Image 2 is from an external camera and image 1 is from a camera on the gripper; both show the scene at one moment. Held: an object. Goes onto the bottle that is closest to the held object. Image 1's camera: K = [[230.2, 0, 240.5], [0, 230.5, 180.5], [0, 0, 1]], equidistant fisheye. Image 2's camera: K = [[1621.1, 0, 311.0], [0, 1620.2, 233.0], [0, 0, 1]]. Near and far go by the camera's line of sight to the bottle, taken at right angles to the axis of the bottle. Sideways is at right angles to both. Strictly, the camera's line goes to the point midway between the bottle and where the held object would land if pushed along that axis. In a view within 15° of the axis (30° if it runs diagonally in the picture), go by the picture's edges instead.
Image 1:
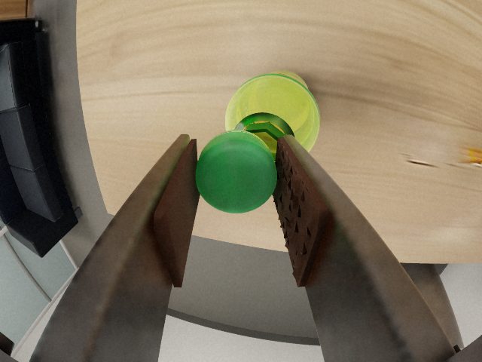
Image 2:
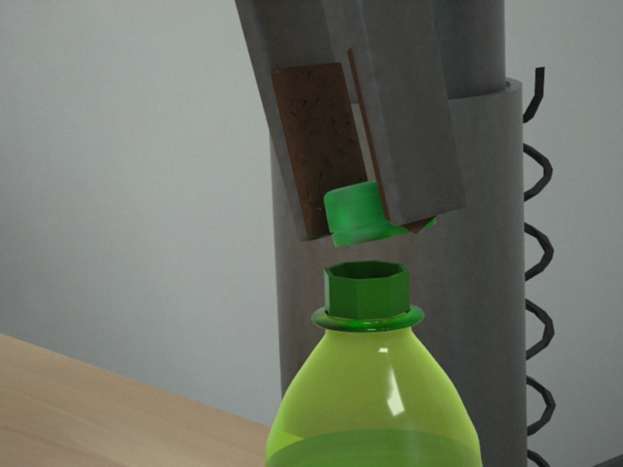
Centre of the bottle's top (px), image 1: [259, 154]
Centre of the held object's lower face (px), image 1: [236, 164]
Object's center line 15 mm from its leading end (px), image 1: [236, 181]
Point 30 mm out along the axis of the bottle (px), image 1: [245, 188]
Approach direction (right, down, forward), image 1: [0.22, -0.48, 0.85]
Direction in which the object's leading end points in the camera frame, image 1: [-0.02, -0.46, 0.89]
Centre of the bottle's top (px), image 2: [366, 269]
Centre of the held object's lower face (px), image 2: [385, 234]
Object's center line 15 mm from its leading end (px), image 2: [373, 182]
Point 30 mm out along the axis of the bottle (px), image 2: [362, 166]
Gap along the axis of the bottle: 11.2 mm
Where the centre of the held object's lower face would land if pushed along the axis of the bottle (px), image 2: [386, 273]
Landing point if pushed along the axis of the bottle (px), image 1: [242, 153]

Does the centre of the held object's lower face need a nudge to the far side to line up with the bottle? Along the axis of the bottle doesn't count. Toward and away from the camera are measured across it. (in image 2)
Yes

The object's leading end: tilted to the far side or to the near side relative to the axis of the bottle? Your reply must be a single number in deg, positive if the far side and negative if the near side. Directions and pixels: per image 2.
-9.0

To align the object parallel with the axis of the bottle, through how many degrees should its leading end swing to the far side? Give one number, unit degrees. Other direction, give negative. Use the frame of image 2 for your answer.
+9.0

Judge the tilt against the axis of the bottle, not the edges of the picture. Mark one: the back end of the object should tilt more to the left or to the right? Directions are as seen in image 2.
right

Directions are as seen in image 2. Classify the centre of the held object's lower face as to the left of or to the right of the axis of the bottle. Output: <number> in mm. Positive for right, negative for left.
+5.8

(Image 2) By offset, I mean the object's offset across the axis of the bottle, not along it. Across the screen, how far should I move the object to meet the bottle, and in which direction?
5.8 mm to the left
